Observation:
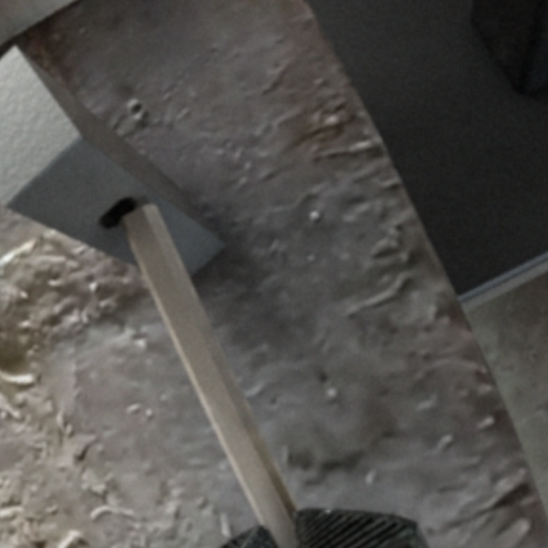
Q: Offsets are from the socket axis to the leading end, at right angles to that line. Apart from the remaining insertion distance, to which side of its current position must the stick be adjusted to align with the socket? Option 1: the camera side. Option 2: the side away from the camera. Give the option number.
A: 1
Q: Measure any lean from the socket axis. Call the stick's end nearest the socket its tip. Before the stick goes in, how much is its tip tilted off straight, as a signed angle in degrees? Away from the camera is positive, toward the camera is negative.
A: -13°
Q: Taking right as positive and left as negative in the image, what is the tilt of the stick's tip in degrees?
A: 13°
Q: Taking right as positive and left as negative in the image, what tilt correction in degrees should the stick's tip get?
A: -13°
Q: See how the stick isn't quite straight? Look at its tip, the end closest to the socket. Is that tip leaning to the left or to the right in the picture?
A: Right
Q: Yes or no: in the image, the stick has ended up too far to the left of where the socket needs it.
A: No
